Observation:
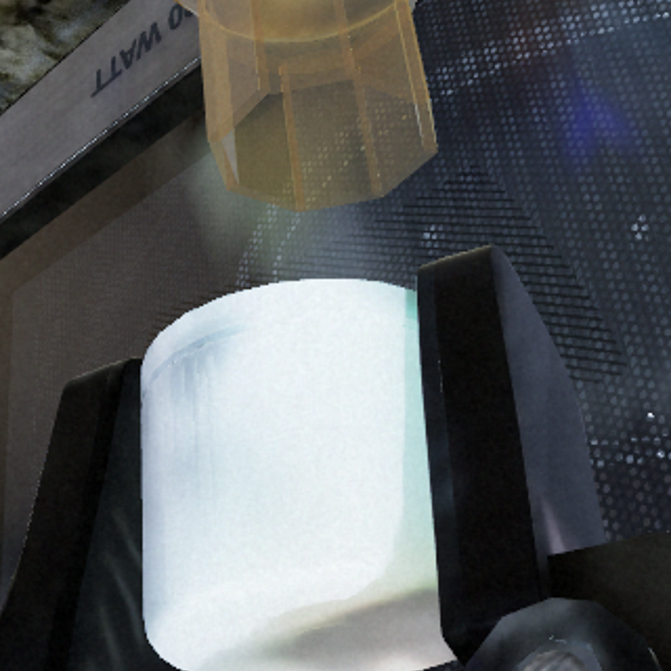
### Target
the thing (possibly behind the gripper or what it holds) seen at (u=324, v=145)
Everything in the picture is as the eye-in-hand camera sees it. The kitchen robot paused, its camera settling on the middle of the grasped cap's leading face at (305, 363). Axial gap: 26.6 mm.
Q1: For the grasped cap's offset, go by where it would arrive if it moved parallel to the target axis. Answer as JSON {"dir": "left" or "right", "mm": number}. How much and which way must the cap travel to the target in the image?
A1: {"dir": "right", "mm": 5}
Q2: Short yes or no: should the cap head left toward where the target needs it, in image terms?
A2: No
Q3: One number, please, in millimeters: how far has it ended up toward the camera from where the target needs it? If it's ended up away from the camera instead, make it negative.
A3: +3 mm
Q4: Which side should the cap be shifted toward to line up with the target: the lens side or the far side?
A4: the far side
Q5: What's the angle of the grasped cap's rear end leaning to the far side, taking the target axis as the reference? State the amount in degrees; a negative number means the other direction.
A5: -1
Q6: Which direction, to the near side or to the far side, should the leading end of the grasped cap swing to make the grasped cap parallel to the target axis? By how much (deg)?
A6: 1° to the near side
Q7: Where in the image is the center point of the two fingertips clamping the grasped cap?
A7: (317, 371)
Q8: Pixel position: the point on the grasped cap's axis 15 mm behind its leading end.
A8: (324, 522)
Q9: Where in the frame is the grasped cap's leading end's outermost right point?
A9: (471, 344)
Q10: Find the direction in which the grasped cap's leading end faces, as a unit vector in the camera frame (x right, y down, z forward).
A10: [-0.06, -0.78, 0.63]
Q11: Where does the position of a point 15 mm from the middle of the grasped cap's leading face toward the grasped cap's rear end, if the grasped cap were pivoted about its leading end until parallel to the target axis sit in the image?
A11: (324, 522)
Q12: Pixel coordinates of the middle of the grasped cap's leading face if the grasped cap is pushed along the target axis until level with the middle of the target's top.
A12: (278, 135)
